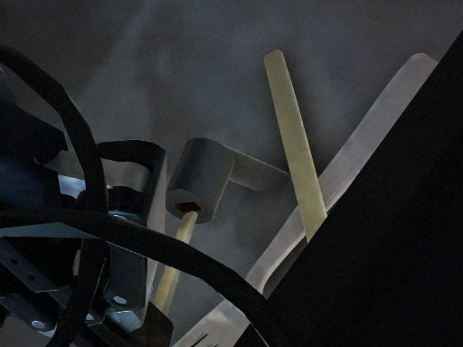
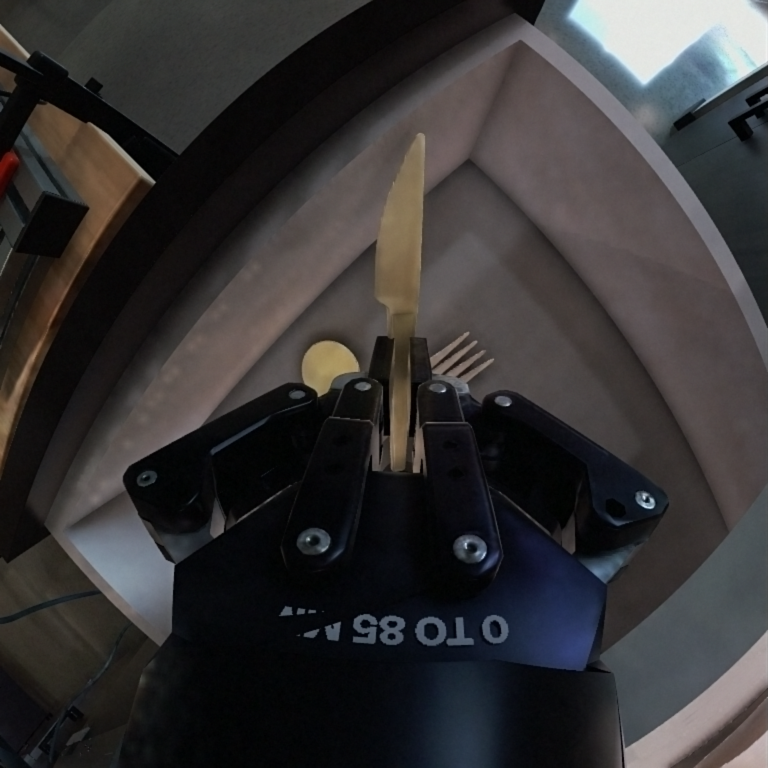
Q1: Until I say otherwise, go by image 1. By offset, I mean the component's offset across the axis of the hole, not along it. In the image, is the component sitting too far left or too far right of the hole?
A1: Right
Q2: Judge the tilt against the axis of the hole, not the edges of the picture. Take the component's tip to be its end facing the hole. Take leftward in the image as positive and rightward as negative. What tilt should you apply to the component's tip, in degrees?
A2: -3.0°
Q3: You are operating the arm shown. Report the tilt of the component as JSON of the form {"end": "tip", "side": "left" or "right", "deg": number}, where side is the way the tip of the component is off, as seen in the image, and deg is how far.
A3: {"end": "tip", "side": "left", "deg": 3.0}
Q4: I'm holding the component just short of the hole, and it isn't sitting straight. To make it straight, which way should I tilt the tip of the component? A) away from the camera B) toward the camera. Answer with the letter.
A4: B
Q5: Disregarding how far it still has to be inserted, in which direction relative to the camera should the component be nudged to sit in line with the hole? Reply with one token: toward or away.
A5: away
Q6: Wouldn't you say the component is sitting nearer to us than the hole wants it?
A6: Yes
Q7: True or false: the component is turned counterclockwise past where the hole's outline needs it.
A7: True
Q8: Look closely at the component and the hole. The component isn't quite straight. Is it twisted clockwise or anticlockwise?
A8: anticlockwise
